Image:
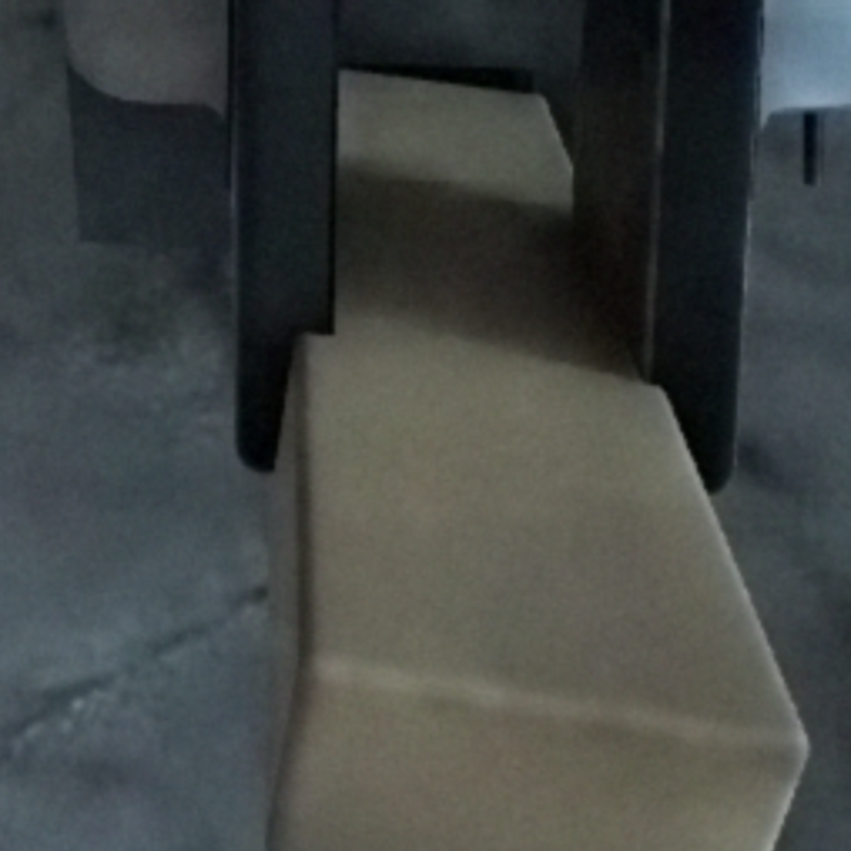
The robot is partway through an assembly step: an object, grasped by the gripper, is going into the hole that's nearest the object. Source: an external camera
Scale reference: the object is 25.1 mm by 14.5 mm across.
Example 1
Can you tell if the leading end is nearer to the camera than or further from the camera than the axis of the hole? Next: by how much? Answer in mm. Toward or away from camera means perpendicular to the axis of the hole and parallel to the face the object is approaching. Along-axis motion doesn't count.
0 mm
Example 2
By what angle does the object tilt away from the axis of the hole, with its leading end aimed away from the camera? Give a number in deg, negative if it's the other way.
-1
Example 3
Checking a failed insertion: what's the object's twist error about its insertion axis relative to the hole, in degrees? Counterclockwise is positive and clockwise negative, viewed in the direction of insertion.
-9°
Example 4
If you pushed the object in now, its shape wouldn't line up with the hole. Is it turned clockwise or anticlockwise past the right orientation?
It's turned clockwise past it.
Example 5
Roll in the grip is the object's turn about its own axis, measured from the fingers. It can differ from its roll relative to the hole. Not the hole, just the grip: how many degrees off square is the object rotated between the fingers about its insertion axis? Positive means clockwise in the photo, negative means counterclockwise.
8°
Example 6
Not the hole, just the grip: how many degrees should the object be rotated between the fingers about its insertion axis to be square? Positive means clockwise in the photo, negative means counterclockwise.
-8°
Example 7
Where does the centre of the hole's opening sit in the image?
(399, 134)
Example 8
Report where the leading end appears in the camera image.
(405, 141)
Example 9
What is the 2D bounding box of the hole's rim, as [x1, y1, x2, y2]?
[270, 60, 534, 207]
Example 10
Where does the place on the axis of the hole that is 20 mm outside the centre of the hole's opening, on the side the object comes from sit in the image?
(391, 230)
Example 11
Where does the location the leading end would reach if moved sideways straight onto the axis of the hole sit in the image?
(398, 141)
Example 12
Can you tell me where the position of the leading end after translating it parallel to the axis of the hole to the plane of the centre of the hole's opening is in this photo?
(406, 133)
